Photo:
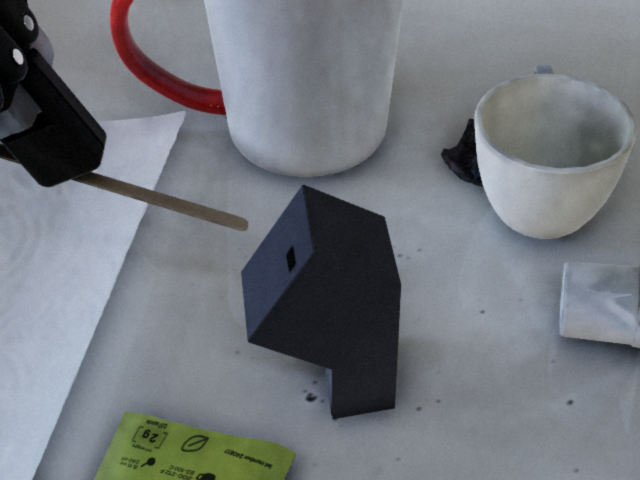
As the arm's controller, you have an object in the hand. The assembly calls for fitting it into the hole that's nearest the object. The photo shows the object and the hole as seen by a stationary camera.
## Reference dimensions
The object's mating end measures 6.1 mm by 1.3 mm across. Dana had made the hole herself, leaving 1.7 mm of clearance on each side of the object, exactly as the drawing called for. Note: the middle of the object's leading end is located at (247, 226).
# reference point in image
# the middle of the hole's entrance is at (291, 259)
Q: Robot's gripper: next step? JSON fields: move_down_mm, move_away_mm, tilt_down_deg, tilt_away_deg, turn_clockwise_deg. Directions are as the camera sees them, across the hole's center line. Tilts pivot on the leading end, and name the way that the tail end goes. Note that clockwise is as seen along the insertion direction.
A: {"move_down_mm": 5.2, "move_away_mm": 0.1, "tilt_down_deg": -3, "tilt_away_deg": -10, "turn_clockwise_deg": -3}

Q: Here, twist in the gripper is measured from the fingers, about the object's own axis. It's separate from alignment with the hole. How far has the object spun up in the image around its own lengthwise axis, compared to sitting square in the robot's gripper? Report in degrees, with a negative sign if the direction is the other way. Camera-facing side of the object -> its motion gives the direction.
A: 5
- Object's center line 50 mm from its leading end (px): (94, 179)
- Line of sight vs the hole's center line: 67 degrees
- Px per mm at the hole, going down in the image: 3.1
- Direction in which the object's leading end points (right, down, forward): [0.93, 0.29, 0.25]
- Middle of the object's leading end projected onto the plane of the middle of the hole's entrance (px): (296, 244)
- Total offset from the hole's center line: 5.2 mm
